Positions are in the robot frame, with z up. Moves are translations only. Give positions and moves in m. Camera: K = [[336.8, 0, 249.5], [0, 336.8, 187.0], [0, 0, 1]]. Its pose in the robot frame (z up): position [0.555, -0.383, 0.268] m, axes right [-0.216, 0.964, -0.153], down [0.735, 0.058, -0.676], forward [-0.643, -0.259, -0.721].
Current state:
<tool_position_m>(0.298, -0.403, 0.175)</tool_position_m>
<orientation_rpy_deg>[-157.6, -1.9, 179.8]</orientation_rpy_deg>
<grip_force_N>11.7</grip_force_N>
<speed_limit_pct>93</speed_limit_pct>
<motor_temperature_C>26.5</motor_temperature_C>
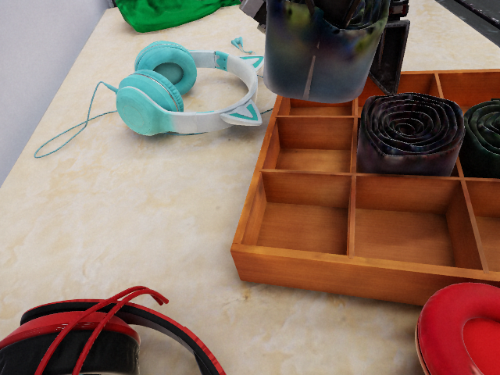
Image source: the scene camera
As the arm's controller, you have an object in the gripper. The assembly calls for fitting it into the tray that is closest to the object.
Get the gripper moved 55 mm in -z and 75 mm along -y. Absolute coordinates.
(0.298, -0.478, 0.120)
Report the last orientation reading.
[-157.6, -1.9, 179.8]
